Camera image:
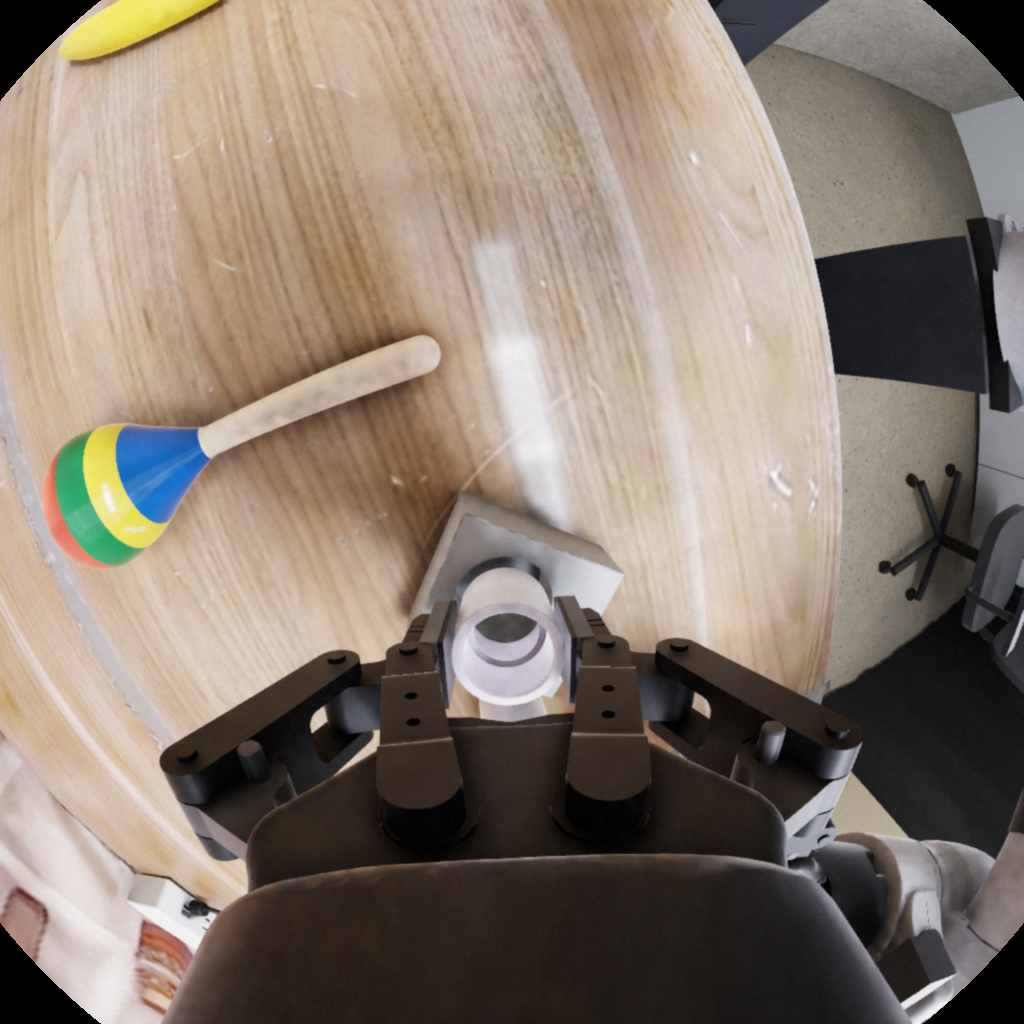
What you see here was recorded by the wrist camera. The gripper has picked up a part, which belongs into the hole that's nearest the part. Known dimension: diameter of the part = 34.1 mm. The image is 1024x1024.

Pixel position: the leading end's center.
(505, 609)

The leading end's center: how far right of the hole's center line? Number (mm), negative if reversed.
0

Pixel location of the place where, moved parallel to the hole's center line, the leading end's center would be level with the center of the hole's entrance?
(503, 602)

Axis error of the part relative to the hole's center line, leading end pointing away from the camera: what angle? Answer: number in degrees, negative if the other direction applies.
11.8

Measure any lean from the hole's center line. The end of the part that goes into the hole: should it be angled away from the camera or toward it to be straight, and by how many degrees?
Toward the camera, 11.8°

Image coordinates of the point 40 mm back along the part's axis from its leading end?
(507, 652)

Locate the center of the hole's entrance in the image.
(503, 602)

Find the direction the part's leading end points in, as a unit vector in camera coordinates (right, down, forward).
[-0.04, -0.11, 0.99]

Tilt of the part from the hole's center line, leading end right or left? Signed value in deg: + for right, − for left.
3.3

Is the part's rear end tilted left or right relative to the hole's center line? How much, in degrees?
left, 3.3°

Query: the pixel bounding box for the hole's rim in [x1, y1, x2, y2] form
[453, 557, 552, 643]

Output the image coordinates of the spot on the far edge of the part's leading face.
(514, 648)

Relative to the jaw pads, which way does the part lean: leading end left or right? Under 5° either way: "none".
none
